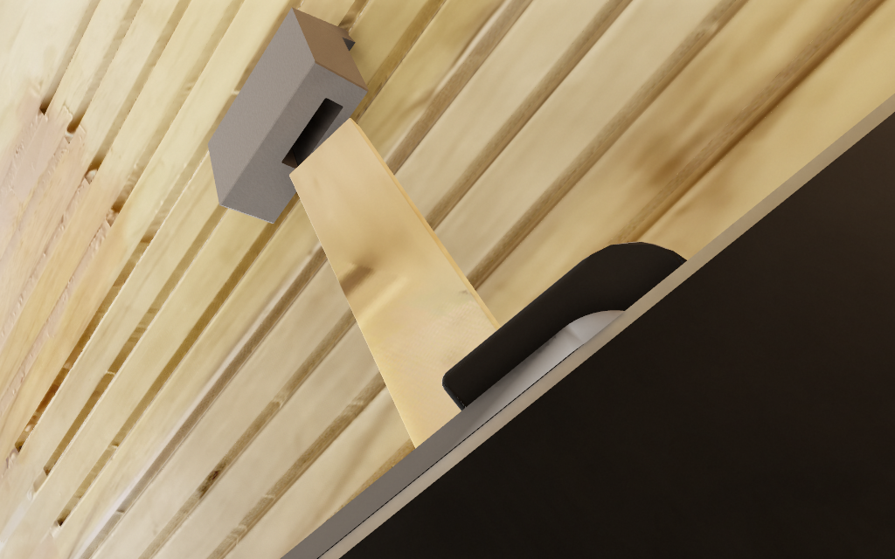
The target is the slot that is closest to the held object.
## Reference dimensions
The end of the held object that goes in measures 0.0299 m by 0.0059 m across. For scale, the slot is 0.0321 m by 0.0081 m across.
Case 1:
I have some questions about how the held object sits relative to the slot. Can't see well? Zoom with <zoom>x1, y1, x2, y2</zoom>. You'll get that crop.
<zoom>170, 0, 580, 410</zoom>
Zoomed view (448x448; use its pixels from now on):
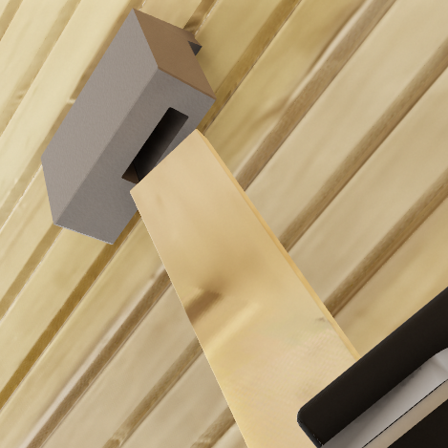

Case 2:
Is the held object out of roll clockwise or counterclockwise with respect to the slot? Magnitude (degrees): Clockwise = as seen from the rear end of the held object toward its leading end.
Clockwise, 15 degrees

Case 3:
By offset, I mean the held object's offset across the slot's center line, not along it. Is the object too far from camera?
No

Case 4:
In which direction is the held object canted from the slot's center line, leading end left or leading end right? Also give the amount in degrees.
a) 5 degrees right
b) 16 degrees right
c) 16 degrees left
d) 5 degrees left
d

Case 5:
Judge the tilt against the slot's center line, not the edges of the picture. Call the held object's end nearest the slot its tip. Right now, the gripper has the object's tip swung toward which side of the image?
Left

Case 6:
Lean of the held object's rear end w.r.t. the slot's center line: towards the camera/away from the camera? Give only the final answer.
Towards

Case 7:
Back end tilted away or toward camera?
toward
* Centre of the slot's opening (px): (154, 147)
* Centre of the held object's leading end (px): (168, 165)
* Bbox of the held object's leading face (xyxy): [129, 126, 207, 201]
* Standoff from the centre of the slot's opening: 21.8 mm
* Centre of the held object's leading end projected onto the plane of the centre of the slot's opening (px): (154, 128)
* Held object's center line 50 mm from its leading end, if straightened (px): (207, 267)
